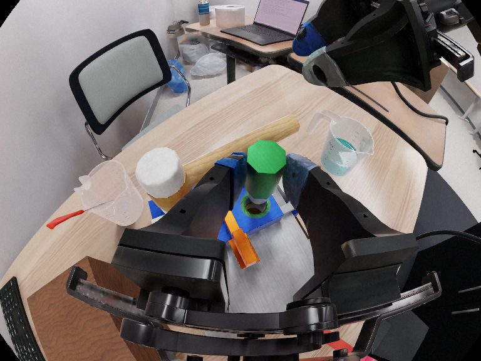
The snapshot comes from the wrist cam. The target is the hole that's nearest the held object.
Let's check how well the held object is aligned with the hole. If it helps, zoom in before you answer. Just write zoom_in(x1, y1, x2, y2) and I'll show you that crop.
zoom_in(200, 130, 310, 240)
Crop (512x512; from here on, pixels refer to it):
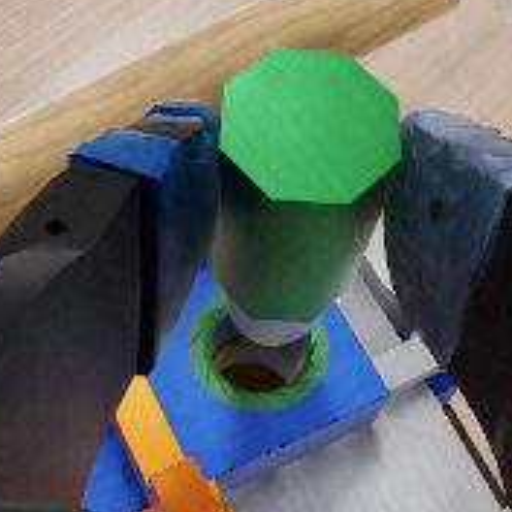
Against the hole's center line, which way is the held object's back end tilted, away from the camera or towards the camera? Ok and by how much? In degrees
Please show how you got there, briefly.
Lower end at [271, 309]
50 mm back along its center line: [299, 176]
If it were straight, that would be at [300, 145]
The difference has a component of 29.4 px towards the camera
At about 6.0 px/mm, that's 29.4 / 6.0 = 4.9 mm
Its back end leans asin(4.9 / 50) = 6° that way, so its lower end points away from the camera
Answer: 6 deg towards
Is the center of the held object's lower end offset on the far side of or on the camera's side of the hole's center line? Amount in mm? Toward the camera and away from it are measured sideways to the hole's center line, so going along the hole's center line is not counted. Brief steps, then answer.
Lower end at [271, 309], hole at [258, 345]
Gap along the axis ≈ 9.8 mm
Pushed straight in, it lands at [267, 331]
Its miss has a component of 14.7 px away from the camera
Scale that way ≈ 4.74 px/mm
Offset = 14.7 / 4.74 = 3.1 mm
Answer: 3.1 mm to the far side
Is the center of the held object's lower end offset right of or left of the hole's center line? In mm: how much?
1.2 mm right
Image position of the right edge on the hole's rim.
[310, 354]
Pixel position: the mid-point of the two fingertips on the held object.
[300, 111]
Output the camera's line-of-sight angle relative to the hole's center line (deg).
24
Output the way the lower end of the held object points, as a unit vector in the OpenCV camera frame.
[0.01, 0.43, 0.90]
